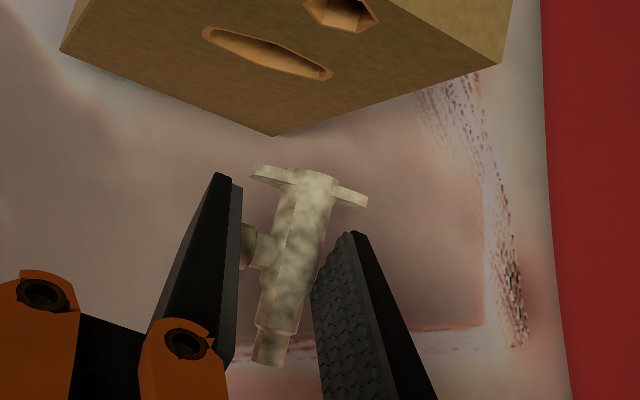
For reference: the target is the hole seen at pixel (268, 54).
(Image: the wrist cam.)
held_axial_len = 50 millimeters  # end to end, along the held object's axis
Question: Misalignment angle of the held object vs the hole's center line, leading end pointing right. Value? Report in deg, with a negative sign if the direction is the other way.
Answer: 0
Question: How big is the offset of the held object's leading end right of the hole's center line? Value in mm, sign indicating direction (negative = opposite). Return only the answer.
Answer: 19.4
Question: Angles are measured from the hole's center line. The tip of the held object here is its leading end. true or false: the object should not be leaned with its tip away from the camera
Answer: false
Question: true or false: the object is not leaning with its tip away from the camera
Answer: true
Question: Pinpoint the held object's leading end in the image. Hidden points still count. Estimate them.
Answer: (312, 176)
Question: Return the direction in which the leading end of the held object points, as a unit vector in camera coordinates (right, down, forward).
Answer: [0.23, -0.96, 0.17]
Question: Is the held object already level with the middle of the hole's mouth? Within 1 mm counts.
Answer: No
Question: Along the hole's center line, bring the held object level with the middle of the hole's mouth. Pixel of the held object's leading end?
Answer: (337, 71)
